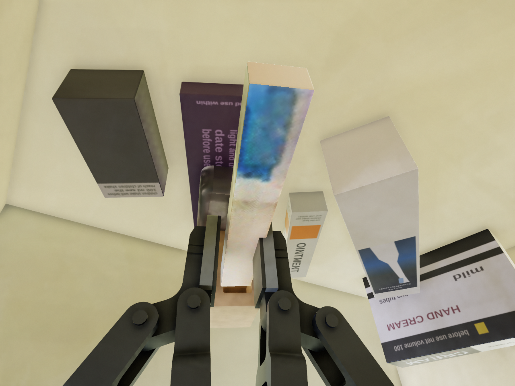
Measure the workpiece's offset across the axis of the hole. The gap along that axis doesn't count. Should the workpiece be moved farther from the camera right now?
Yes

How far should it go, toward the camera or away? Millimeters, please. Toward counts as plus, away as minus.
-4.0 mm

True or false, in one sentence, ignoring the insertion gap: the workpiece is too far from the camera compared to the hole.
False, it is not too far from the camera.

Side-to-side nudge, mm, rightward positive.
2.4 mm

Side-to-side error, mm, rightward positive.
-2.4 mm

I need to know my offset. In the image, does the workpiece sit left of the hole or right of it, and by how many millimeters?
Left of it, 2.4 mm
